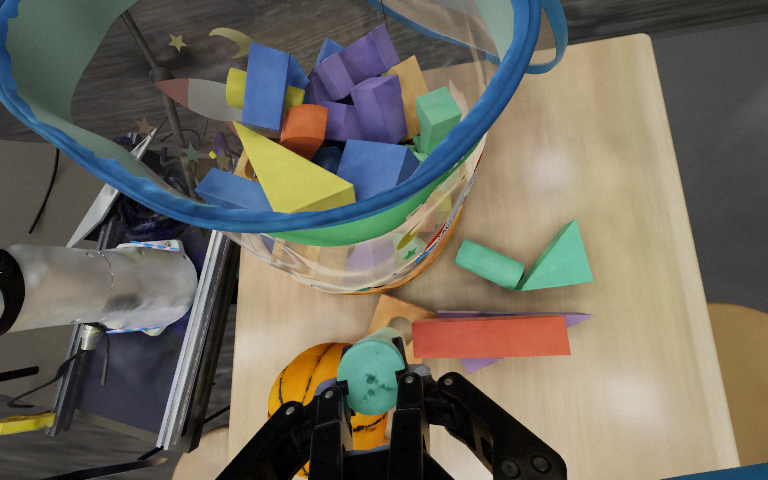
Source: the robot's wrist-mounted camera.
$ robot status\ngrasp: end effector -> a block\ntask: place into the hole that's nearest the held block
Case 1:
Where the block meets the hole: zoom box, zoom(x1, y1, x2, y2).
zoom(300, 280, 430, 410)
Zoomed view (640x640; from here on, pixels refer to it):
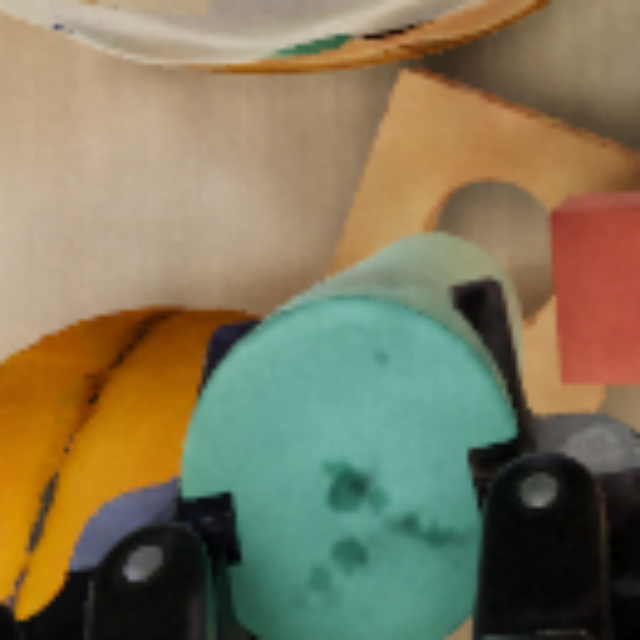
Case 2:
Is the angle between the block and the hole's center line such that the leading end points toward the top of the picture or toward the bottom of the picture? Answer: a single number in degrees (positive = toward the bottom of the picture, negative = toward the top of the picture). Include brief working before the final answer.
Leading end at (434, 323)
50 mm back along its center line: (416, 351)
If it were straight, that would be at (381, 374)
The difference has a component of 24.0 px toward the top of the picture
At about 5.85 px/mm, that's 24.0 / 5.85 = 4.1 mm
Its tail end leans asin(4.1 / 50) = 5° that way, so its leading end points toward the bottom of the picture
So: 5
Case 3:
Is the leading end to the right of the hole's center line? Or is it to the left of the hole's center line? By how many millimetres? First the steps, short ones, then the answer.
Leading end at (434, 323), hole at (490, 258)
Gap along the axis ≈ 61.7 mm
Pushed straight in, it lands at (480, 278)
Its miss has a component of 10.4 px to the left
Scale that way ≈ 3.87 px/mm
Offset = 10.4 / 3.87 = 2.7 mm
So: 2.7 mm left
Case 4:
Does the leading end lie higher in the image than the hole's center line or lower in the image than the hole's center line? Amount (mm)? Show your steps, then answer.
Leading end at (434, 323), hole at (490, 258)
Gap along the axis ≈ 61.7 mm
Pushed straight in, it lands at (480, 278)
Its miss has a component of 20.5 px toward the bottom of the picture
Scale that way ≈ 4.07 px/mm
Offset = 20.5 / 4.07 = 5.0 mm
So: 5.0 mm lower
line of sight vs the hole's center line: 12°
